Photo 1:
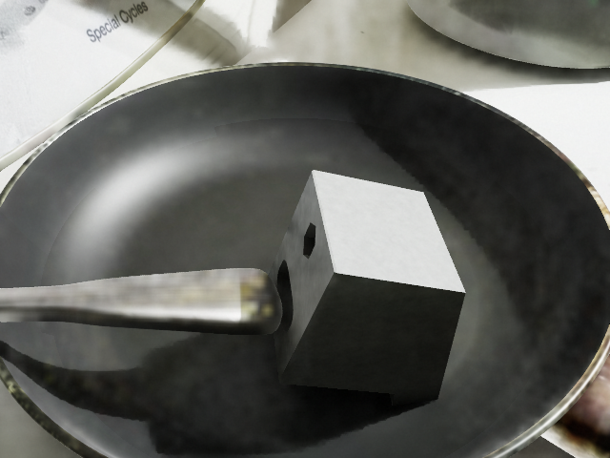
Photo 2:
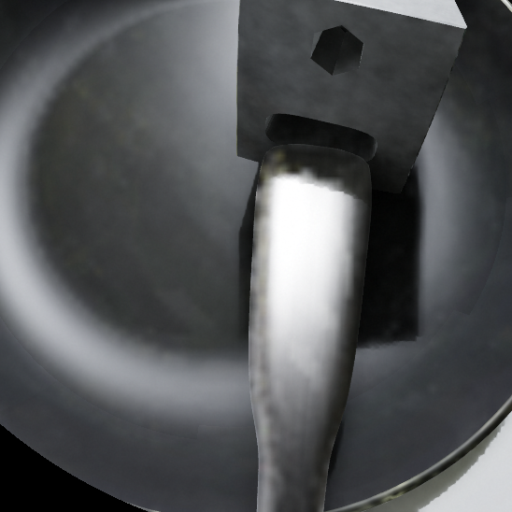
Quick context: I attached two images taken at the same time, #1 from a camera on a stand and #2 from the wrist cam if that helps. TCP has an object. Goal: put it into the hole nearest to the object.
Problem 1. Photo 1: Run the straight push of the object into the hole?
Not yet. Tilt the object's rear end 8° toward the top of the picture and 3° further from the camera, pivoting on its leading end. Move the object 1.7 mm toward the top of the picture and 1.6 mm nearer to the camera. Then push it straight in.
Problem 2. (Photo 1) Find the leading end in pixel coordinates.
(279, 300)
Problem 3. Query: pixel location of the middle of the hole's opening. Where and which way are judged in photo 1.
(284, 295)
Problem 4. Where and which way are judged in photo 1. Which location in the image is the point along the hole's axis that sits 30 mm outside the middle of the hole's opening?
(183, 281)
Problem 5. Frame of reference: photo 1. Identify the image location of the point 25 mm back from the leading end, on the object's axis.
(196, 302)
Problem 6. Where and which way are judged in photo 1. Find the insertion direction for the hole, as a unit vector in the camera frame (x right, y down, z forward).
[0.94, 0.16, 0.31]
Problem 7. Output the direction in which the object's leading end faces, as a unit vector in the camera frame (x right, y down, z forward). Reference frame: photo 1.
[0.93, 0.02, 0.36]
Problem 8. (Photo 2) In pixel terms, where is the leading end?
(318, 149)
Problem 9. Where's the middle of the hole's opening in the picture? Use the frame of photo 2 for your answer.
(319, 139)
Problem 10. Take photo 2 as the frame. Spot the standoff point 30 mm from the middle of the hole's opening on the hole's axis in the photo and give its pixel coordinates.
(285, 258)
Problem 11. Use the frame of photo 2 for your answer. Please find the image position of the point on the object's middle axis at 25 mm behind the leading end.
(309, 251)
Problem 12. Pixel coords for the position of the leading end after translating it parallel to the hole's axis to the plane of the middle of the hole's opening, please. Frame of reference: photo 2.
(318, 147)
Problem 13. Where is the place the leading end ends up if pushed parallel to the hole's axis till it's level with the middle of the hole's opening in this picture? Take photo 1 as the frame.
(282, 300)
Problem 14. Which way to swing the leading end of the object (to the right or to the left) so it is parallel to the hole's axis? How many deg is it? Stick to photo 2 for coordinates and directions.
8° right
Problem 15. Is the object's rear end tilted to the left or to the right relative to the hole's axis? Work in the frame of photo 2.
Right
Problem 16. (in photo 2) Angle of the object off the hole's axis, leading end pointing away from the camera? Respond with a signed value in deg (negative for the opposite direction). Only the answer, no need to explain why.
-3
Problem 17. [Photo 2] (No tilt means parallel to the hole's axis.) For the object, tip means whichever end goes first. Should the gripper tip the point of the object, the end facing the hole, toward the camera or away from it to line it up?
Away from it
